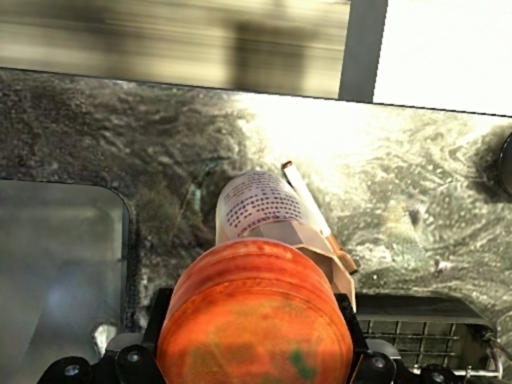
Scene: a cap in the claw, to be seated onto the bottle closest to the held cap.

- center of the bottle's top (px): [292, 305]
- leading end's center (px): [252, 302]
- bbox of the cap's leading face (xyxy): [178, 236, 325, 359]
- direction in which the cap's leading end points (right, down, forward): [-0.03, -0.37, 0.93]
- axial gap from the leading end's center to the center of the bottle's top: 12.4 mm
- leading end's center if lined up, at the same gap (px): [297, 319]
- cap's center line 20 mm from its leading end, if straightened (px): [256, 327]
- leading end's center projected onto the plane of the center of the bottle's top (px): [249, 289]
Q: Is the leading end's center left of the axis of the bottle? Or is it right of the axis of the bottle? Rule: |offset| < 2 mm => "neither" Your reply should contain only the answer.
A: left
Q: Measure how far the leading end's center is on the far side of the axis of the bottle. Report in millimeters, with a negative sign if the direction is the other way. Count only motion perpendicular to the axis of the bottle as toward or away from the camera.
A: -14.8
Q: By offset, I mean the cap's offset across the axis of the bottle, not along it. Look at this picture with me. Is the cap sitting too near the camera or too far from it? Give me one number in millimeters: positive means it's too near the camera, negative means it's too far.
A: +14.8 mm
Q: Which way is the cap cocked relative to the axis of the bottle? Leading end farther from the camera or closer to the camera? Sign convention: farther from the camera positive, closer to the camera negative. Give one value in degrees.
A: -7
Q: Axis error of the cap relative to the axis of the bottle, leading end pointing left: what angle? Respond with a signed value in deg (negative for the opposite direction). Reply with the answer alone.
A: -5
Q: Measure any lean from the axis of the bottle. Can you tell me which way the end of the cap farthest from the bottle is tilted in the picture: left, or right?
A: Left
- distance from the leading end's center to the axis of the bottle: 23.0 mm
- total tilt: 9 degrees
